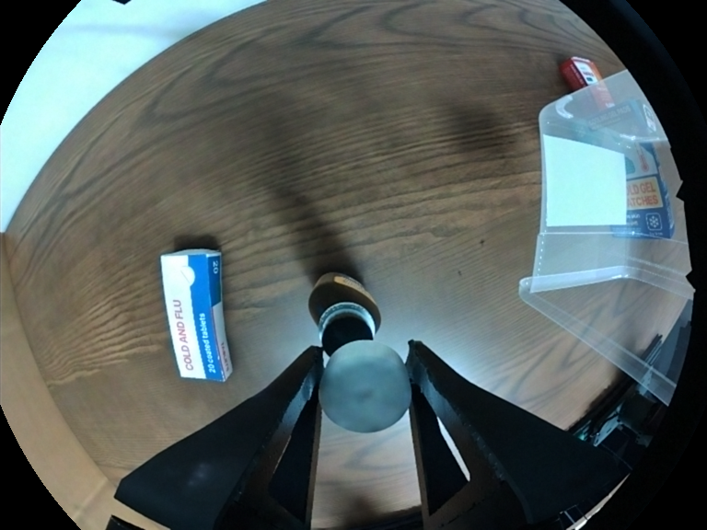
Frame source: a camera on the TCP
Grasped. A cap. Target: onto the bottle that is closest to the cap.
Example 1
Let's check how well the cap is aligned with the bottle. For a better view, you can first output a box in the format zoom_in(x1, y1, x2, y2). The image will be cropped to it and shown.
zoom_in(320, 290, 470, 440)
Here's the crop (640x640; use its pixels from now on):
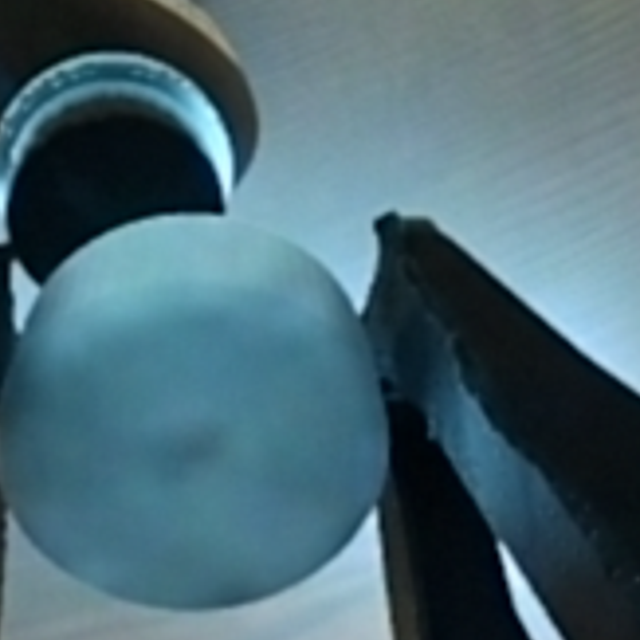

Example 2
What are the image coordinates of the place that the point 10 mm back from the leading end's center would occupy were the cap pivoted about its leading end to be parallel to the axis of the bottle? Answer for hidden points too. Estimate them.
[204, 438]

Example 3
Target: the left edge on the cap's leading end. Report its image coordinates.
[19, 391]

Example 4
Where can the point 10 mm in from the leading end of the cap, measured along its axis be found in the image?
[191, 432]

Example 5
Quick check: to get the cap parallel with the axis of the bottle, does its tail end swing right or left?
Right

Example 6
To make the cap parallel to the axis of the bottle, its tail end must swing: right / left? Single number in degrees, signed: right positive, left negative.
6

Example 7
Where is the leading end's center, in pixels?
[192, 376]

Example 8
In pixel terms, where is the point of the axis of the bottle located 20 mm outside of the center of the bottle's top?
[122, 298]

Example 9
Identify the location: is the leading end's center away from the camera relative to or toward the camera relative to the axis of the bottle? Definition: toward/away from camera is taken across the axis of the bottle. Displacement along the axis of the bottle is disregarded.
Away

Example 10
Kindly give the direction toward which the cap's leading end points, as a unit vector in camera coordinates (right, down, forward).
[0.05, -0.03, 1.00]

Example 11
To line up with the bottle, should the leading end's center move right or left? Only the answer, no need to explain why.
Left

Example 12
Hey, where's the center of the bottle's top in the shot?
[115, 220]

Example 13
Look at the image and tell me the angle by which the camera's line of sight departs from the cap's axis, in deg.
27

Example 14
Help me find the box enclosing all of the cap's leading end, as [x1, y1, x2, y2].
[17, 213, 368, 519]

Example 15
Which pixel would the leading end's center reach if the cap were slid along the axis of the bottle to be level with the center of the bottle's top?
[165, 238]

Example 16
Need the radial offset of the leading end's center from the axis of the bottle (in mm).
6.0
